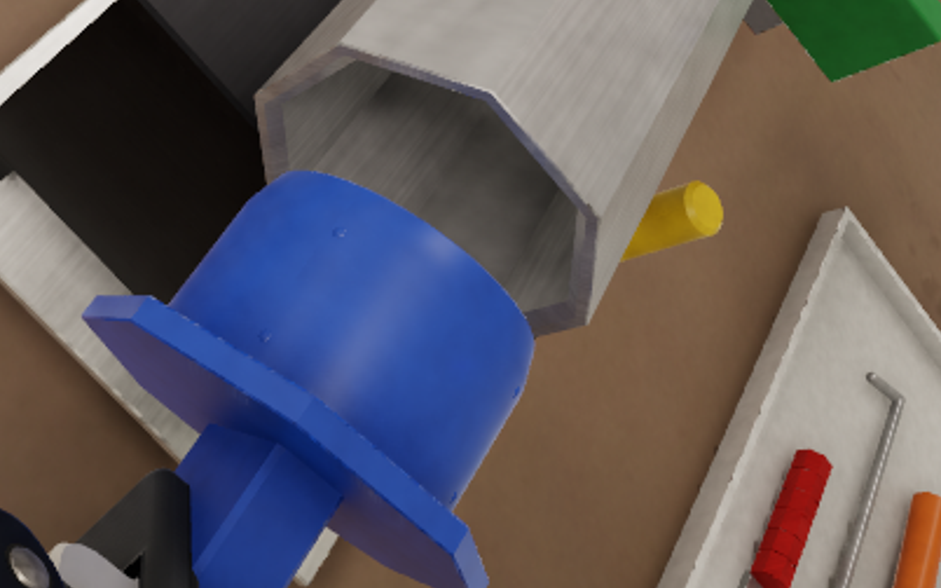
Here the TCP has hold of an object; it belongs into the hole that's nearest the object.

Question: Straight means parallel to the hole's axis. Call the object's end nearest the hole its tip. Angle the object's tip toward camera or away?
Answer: away

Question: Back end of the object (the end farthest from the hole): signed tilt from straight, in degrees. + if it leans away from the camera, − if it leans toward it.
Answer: 16°
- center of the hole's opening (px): (416, 208)
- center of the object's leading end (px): (400, 269)
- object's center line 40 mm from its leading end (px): (242, 502)
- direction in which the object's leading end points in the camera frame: [0.56, -0.73, 0.40]
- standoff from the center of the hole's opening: 11.1 mm
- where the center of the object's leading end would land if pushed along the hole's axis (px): (434, 219)
